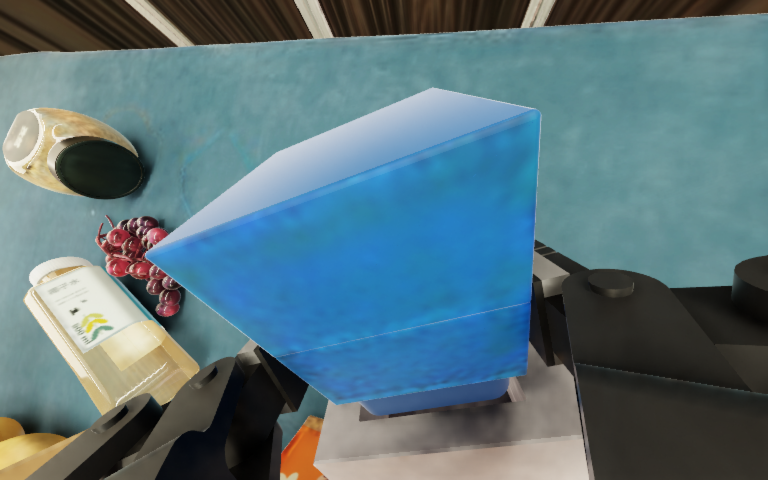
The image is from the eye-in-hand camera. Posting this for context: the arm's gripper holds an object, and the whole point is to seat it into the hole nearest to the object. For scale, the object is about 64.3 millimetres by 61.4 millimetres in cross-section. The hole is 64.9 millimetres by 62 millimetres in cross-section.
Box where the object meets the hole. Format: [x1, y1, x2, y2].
[358, 50, 768, 460]
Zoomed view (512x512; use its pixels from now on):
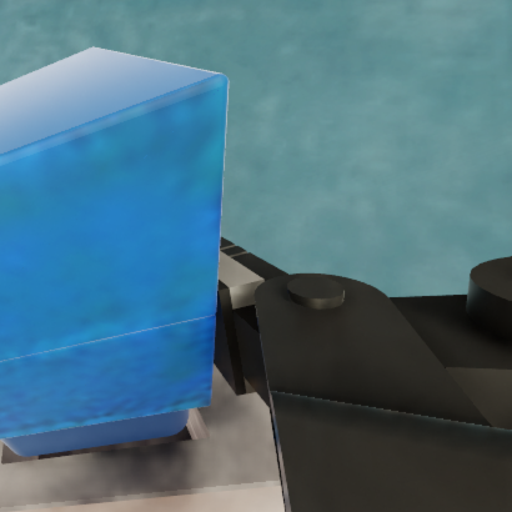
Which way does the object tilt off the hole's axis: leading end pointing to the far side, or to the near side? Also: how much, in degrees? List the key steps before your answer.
Leading end at (80, 356)
50 mm back along its center line: (41, 268)
If it were straight, that would be at (41, 251)
The difference has a component of 14.0 px to the near side
At about 1.63 px/mm, that's 14.0 / 1.63 = 8.6 mm
Its rear end leans asin(8.6 / 50) = 10° that way, so its leading end points to the far side
Final answer: far side, 10°
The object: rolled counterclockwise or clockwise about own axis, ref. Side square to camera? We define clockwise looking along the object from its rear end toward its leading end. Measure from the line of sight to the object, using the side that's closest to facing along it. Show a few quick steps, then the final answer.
Across its leading end, its midline runs from (8, 371) to (159, 340)
Square to the camera, that would run from (9, 388) to (150, 324)
So it's rolled about 13° clockwise
Final answer: clockwise
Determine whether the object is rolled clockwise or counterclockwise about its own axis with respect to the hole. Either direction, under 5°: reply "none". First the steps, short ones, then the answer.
Across its leading end, its midline runs from (8, 371) to (159, 340)
Matched to the hole, that would run from (8, 370) to (160, 341)
So it's rolled about 1° counterclockwise
Final answer: none
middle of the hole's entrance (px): (85, 364)
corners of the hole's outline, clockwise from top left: (17, 325), (143, 297), (211, 437), (0, 464)
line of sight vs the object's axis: 31°
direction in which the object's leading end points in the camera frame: [0.33, 0.76, 0.57]
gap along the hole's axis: 6.4 mm
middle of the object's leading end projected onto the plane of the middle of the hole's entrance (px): (84, 367)
